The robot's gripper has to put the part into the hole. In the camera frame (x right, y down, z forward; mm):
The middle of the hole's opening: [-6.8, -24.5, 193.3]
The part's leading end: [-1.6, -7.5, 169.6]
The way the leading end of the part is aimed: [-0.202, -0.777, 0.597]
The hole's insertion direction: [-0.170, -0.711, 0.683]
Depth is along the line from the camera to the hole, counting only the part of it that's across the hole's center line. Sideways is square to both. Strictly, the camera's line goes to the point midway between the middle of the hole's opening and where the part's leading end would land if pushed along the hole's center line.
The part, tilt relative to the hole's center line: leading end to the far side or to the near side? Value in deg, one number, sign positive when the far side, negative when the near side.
-6

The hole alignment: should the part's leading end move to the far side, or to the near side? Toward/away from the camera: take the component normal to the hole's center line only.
far side

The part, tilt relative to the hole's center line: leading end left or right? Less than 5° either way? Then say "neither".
neither

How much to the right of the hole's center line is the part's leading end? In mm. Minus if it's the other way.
1.1
